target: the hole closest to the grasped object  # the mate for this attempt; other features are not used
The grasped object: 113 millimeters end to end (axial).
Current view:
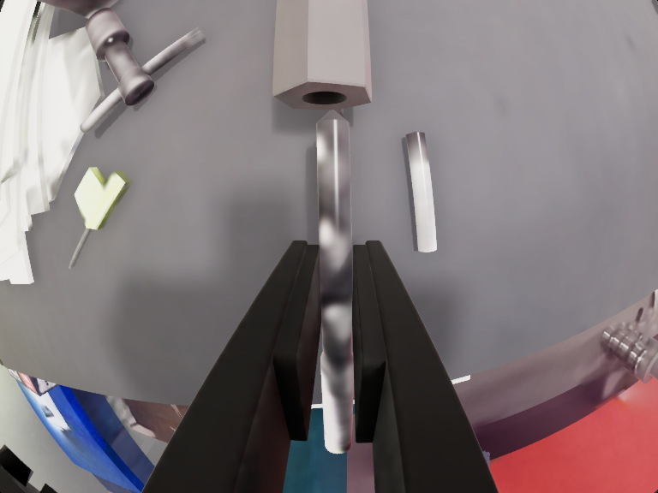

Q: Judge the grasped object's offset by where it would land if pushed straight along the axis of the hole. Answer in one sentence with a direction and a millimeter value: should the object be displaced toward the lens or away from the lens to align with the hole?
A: It should be displaced 1.6 mm away from the lens.
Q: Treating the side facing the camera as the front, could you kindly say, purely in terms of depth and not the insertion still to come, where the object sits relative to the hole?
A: In front of it
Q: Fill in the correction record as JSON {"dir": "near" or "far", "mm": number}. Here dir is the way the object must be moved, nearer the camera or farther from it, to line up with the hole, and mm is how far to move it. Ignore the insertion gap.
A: {"dir": "far", "mm": 1.6}
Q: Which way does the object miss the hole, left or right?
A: right
